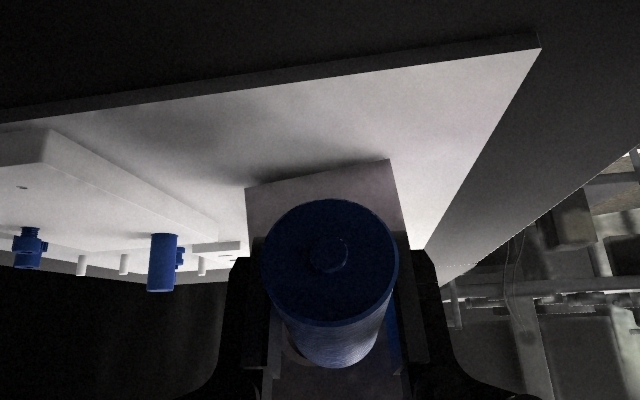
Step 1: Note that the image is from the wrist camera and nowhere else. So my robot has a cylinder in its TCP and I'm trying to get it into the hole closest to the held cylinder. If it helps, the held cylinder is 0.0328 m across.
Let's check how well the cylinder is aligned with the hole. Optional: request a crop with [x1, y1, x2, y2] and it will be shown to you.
[200, 160, 440, 400]
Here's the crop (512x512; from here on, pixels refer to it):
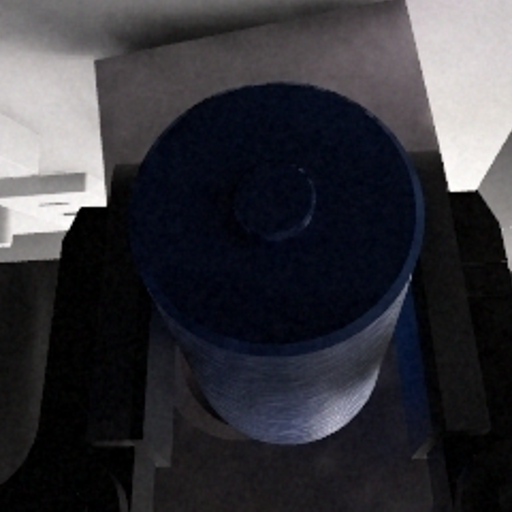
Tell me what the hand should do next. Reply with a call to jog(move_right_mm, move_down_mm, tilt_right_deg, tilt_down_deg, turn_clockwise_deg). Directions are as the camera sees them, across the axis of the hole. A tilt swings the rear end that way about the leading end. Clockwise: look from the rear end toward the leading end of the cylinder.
jog(-12.6, 1.6, -6, 15, 0)
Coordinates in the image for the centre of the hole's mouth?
(238, 349)
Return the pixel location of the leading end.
(286, 342)
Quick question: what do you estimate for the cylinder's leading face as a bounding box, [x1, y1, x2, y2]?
[193, 253, 381, 444]
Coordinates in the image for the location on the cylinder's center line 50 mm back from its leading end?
(277, 235)
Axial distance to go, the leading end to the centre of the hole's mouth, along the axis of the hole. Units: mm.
Unclear from nearly end-on: probably 16 to 34 mm. A side view would settle it.
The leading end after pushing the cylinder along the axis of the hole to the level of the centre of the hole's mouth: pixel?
(300, 341)
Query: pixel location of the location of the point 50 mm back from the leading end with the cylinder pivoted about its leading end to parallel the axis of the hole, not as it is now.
(228, 348)
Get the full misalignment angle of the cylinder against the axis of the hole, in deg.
16°
